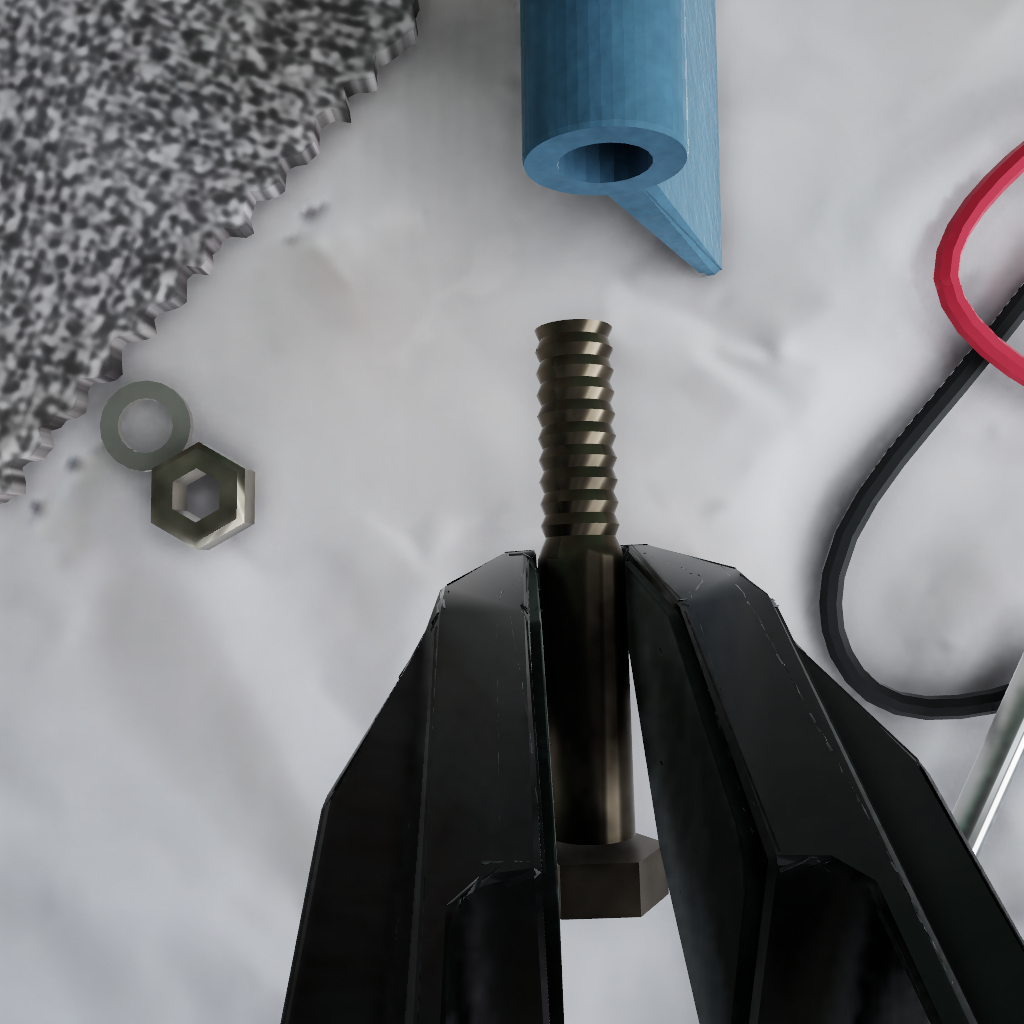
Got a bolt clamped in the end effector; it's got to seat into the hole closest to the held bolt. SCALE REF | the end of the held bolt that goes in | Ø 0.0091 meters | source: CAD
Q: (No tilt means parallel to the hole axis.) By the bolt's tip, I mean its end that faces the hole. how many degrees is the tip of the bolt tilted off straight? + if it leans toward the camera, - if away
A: -1.6°
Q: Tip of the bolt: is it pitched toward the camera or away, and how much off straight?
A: Away, 1.6°
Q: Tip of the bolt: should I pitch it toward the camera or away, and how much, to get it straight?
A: Toward, 1.6°
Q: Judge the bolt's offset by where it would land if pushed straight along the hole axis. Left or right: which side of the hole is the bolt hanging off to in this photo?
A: left
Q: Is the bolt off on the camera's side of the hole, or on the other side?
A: the other side
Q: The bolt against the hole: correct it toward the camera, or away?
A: toward the camera
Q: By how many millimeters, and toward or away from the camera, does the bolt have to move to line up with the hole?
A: 2.6 mm toward the camera.
